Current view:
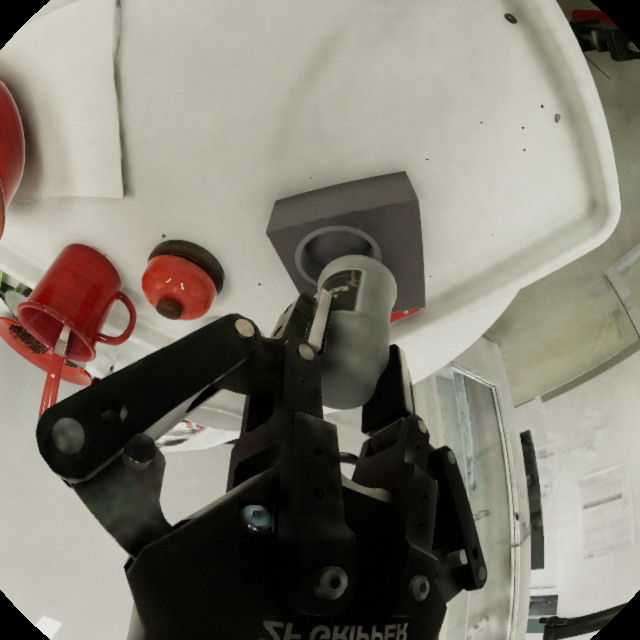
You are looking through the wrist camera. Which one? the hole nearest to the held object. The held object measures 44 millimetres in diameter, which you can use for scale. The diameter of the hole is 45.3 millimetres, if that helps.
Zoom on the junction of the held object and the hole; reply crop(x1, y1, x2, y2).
crop(150, 180, 480, 510)
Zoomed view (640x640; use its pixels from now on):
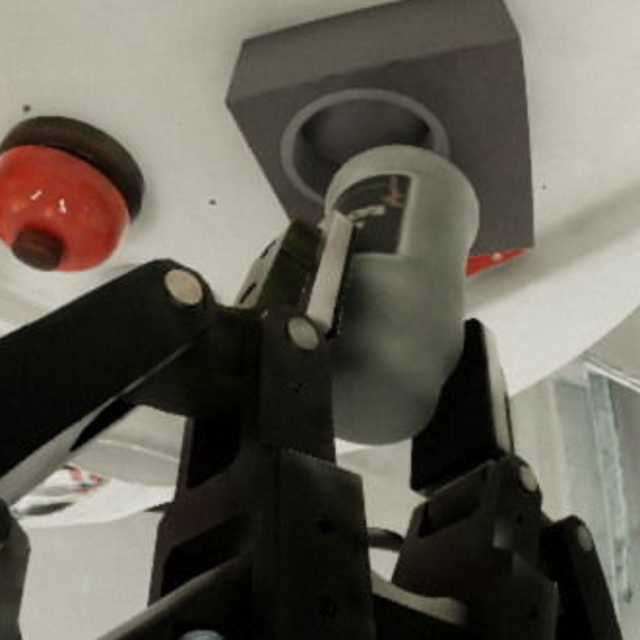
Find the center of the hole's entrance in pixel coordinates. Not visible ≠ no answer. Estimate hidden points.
(365, 157)
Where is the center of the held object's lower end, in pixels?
(402, 212)
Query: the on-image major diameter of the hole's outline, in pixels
147 px
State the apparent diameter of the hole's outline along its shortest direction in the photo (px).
108 px
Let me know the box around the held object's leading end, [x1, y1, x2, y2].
[327, 143, 478, 271]
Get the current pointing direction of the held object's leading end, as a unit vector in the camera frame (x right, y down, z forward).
[0.21, -0.63, 0.75]
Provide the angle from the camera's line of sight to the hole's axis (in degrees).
42 degrees
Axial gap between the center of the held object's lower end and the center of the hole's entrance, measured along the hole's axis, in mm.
20.6 mm
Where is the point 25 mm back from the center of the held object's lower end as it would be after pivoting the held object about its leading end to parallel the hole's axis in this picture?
(406, 283)
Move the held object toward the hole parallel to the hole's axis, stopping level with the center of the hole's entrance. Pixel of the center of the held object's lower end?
(399, 163)
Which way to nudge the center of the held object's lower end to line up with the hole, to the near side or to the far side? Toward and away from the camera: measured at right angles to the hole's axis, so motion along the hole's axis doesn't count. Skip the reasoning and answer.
near side
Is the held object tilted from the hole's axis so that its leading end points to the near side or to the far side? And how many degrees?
far side, 15 degrees
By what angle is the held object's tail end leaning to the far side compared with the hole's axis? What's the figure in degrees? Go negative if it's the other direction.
-15
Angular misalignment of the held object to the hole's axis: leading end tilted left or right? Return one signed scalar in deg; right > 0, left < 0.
9
